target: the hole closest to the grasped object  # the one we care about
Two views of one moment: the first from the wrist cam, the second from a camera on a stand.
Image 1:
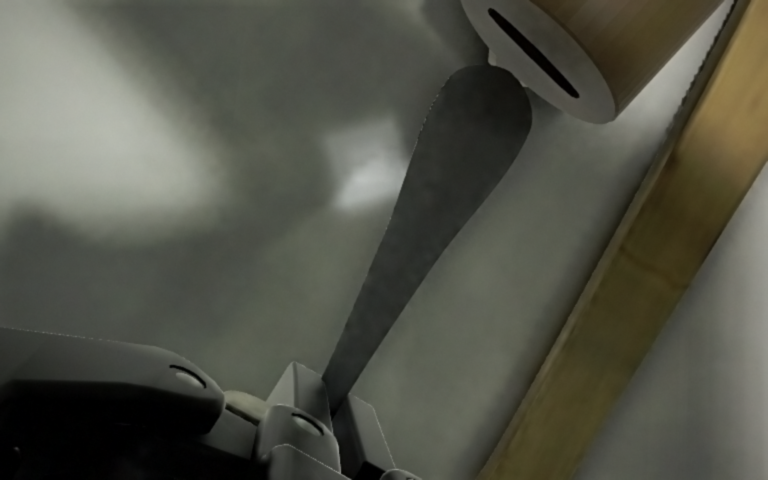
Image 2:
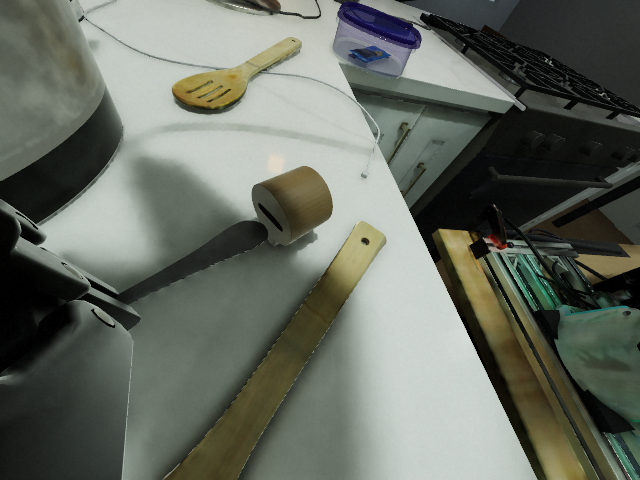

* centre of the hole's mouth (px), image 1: (534, 53)
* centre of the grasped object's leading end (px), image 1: (507, 72)
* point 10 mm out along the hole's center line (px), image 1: (502, 87)
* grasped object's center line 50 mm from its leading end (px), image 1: (402, 262)
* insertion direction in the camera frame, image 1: [0.68, -0.73, 0.00]
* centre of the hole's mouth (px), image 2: (270, 216)
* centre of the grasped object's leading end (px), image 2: (263, 225)
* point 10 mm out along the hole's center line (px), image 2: (257, 223)
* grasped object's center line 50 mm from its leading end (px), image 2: (193, 263)
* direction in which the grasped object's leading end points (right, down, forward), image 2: [0.50, -0.44, 0.75]
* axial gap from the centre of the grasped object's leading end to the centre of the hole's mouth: 0.0051 m
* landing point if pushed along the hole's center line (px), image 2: (269, 222)
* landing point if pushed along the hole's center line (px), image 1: (522, 55)
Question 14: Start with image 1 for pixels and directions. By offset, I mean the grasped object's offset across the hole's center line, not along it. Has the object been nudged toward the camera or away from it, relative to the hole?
Away from it
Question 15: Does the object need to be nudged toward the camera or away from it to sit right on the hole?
Toward it
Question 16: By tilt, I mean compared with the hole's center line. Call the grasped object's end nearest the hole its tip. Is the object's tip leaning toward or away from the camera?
It's leaning away from the camera.
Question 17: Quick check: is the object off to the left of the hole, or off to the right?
It's off to the left.
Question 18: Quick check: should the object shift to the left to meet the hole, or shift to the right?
It should shift to the right.
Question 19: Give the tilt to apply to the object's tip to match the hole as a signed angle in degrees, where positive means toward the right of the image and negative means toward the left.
+12°
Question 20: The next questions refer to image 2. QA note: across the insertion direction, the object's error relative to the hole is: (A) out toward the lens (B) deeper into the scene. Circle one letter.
B
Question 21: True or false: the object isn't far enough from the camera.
False
